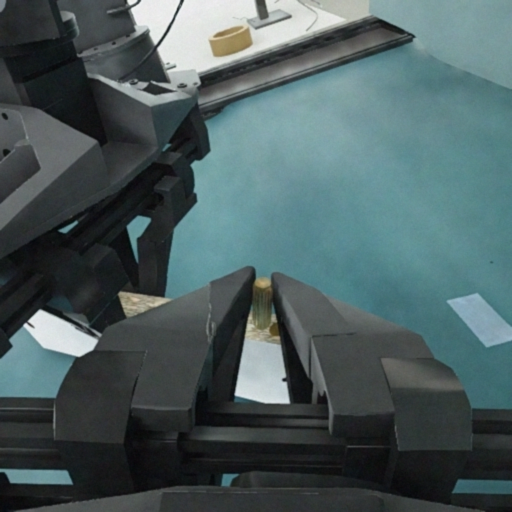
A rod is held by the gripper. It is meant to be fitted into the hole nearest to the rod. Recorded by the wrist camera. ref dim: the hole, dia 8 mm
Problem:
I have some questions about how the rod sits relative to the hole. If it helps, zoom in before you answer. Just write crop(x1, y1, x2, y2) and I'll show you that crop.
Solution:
crop(220, 270, 330, 380)
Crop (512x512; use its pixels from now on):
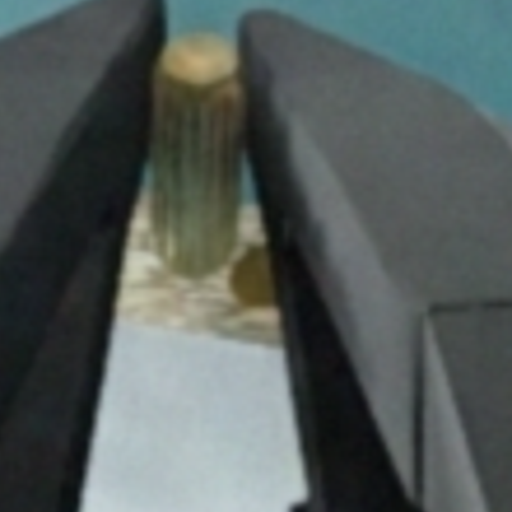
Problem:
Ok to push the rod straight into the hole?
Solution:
No. Swing the rod's top 15° to the left and 6° away from the viewer, pivoting on its leading end. Shift the rod 6.0 mm to the right. Then slide it straight in.
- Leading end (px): (193, 256)
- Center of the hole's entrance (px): (271, 275)
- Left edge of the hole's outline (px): (229, 290)
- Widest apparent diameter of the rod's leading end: 80 px
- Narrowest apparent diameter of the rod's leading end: 62 px
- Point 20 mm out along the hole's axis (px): (218, 122)
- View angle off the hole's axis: 43°
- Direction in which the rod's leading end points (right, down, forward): [-0.02, 0.76, 0.65]
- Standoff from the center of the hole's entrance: 6.3 mm
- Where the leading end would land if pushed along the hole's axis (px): (210, 301)
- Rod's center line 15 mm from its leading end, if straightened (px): (148, 139)
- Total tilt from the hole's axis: 16°
